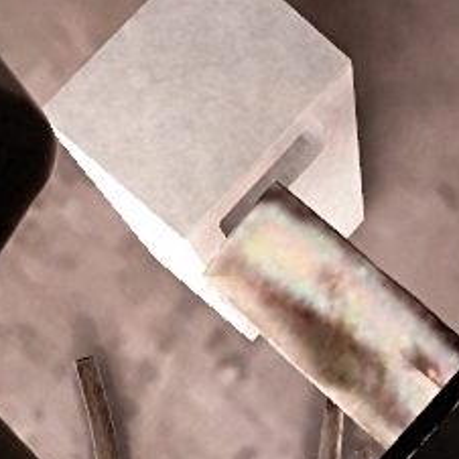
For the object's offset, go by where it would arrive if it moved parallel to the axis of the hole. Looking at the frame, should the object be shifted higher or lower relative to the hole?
Higher

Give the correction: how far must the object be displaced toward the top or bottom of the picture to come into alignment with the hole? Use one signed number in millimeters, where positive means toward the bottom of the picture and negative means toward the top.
-10.5 mm

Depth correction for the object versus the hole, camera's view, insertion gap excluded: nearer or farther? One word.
farther

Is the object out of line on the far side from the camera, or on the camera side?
On the camera side, 11.3 mm.

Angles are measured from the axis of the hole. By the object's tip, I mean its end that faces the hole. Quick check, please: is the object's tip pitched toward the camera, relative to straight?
Yes

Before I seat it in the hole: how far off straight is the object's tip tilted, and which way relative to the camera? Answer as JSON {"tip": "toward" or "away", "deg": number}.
{"tip": "toward", "deg": 3}

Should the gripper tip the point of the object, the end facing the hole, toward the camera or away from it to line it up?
Away from it
